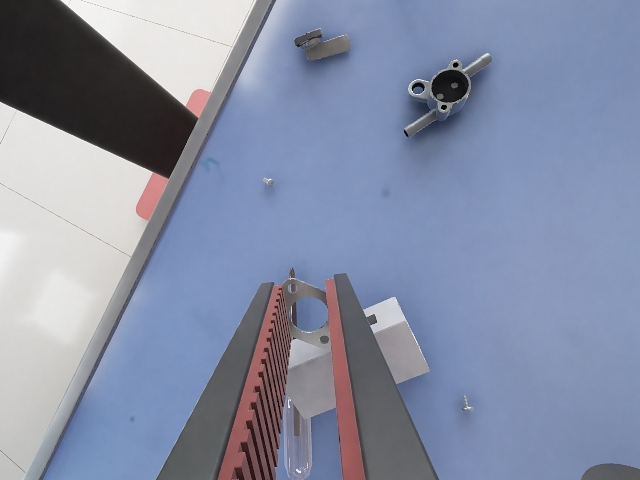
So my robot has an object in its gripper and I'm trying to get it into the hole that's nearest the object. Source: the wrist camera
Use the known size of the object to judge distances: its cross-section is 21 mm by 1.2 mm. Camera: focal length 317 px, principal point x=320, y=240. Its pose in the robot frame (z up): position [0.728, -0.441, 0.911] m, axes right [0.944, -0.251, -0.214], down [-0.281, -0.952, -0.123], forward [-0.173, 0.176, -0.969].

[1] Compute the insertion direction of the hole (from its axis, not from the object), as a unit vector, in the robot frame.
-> [0.13, -0.86, -0.50]
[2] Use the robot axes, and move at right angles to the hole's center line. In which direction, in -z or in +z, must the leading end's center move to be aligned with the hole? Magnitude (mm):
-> -z, 8.0 mm
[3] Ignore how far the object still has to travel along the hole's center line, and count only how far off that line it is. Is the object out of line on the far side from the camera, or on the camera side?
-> On the camera side, 7.2 mm.
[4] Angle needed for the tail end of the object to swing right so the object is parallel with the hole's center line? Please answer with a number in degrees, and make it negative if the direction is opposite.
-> 1
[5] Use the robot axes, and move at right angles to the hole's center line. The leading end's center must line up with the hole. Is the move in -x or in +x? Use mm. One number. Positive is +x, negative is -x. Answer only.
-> 5.4
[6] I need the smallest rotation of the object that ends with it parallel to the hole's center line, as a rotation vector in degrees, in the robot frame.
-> [3, 1, -2]
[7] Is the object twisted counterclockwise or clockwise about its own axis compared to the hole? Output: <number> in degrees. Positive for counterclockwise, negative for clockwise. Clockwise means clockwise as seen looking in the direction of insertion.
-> 2
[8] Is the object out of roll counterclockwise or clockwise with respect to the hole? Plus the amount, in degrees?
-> Counterclockwise, 2°
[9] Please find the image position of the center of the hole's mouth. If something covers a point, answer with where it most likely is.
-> x=345, y=330
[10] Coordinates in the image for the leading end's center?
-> x=329, y=346
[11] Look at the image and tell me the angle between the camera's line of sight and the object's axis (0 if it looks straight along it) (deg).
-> 59°
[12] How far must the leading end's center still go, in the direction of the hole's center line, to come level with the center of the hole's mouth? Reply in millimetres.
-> 2.9 mm
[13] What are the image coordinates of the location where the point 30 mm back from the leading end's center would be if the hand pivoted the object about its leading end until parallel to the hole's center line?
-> x=289, y=280
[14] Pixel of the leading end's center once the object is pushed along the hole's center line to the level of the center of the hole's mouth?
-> x=332, y=352
